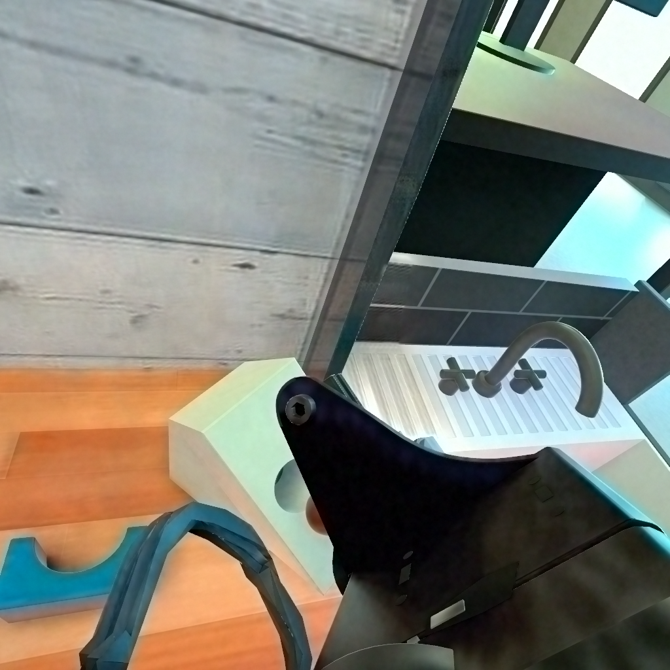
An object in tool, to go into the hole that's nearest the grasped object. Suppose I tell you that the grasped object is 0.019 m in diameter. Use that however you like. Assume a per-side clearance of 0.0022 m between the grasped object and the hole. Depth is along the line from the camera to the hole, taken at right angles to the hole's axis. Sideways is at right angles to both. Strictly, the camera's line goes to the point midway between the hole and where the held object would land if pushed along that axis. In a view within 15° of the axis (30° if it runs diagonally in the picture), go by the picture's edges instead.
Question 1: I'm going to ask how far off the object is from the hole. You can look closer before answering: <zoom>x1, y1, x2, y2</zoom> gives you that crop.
<zoom>250, 420, 400, 570</zoom>
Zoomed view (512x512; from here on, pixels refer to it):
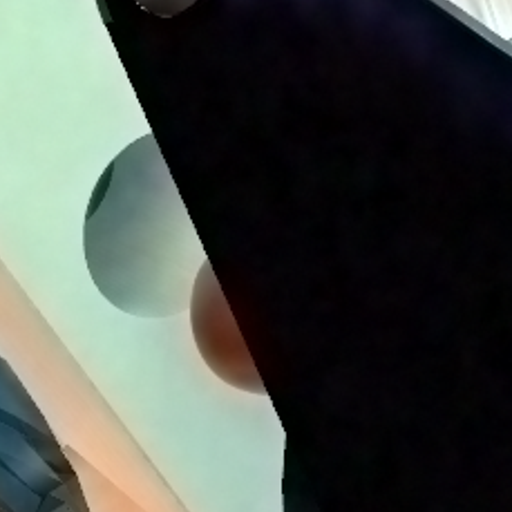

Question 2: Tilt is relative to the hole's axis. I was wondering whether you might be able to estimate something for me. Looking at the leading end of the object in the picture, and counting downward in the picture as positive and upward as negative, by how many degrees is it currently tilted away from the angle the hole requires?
+23°

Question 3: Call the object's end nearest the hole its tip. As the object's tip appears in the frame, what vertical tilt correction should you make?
Tip tilted up

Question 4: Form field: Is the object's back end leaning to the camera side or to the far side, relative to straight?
The back end leans 6° to the far side.

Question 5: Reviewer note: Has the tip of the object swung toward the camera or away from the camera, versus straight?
The tip has swung 6° toward the camera.

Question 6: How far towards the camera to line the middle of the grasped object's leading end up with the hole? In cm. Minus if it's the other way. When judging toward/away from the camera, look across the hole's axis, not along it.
0.60

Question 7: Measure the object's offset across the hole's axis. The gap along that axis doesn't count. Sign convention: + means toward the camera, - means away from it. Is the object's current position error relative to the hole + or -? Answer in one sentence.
The error is -.

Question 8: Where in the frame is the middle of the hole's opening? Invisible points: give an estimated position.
[166, 222]

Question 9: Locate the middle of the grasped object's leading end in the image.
[232, 313]

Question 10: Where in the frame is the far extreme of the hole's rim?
[234, 256]

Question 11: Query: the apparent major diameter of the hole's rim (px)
194

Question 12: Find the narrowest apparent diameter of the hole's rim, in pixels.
156

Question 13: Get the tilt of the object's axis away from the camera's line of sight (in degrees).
45

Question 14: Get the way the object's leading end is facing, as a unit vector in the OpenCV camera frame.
[-0.73, 0.36, 0.59]

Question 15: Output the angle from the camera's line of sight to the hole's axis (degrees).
31

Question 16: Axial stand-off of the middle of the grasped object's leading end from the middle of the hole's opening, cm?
1.31 cm

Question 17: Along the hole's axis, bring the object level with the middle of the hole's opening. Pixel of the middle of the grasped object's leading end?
[180, 286]

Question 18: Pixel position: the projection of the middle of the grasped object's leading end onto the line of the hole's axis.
[217, 245]
